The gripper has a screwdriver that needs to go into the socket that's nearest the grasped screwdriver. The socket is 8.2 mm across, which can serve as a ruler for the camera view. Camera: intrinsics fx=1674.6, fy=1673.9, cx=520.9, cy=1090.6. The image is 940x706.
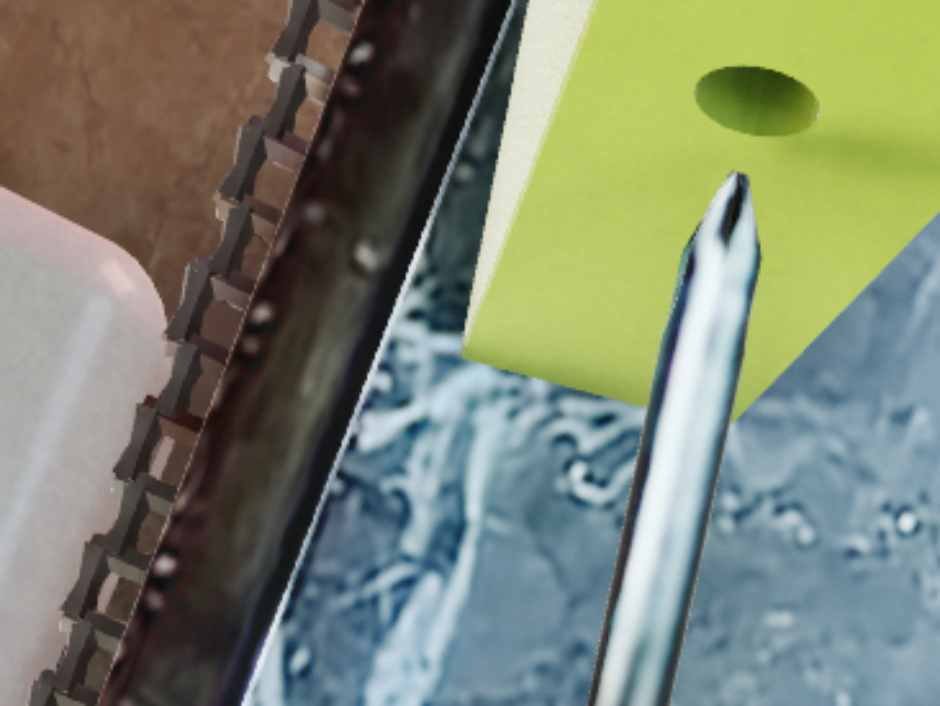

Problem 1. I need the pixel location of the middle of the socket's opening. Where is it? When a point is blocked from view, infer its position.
[756, 102]
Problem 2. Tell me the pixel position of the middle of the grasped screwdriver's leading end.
[738, 174]
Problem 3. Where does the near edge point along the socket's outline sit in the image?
[763, 67]
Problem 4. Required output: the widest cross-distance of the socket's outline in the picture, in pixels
128
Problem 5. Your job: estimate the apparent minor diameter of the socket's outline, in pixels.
69
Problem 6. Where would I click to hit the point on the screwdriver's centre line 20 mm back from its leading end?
[674, 484]
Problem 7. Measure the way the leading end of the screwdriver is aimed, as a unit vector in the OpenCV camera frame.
[0.20, -0.96, -0.18]
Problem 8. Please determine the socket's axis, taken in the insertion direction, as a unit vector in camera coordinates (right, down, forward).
[0.20, -0.98, -0.07]
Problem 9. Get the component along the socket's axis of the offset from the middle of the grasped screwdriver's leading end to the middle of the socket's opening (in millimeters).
2.6
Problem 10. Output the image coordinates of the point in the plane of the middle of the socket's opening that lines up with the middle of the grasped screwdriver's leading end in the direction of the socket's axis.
[746, 135]
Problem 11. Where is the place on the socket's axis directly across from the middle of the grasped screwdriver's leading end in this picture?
[748, 143]
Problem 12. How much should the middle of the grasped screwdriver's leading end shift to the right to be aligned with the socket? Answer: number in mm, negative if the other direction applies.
0.2
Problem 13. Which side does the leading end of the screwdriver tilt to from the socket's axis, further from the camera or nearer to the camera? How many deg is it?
7 degrees nearer
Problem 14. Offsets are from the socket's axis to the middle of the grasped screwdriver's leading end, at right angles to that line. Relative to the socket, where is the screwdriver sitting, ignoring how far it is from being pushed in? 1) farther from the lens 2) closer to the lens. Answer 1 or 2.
1
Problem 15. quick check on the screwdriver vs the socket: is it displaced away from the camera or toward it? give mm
away from the camera, 4.2 mm
